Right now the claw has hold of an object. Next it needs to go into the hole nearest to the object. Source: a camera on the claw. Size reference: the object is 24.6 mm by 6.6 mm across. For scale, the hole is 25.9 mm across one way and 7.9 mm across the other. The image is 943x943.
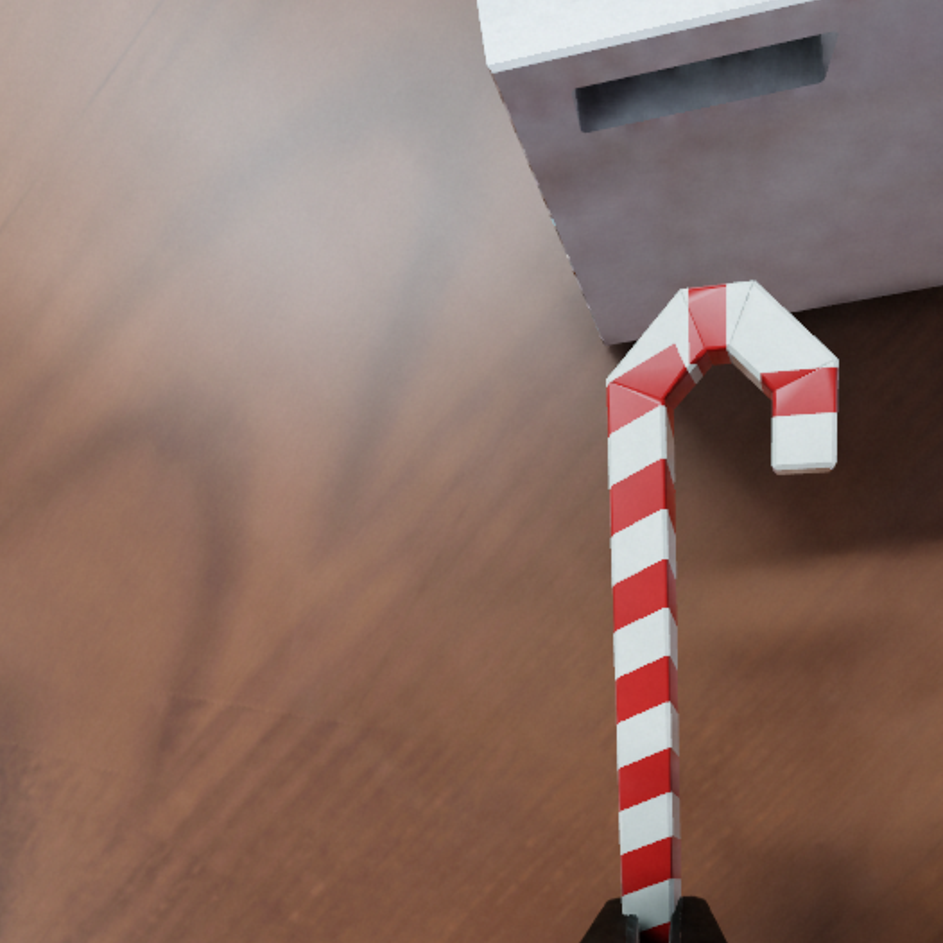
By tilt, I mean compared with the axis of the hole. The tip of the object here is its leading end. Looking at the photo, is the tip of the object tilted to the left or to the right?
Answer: To the right.
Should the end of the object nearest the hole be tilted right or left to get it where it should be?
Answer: left
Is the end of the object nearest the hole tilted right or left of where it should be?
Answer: right
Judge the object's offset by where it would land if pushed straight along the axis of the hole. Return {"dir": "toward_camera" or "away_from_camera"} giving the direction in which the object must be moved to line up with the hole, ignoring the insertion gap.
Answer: {"dir": "toward_camera"}
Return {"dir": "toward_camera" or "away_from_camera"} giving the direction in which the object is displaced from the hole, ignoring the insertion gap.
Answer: {"dir": "away_from_camera"}
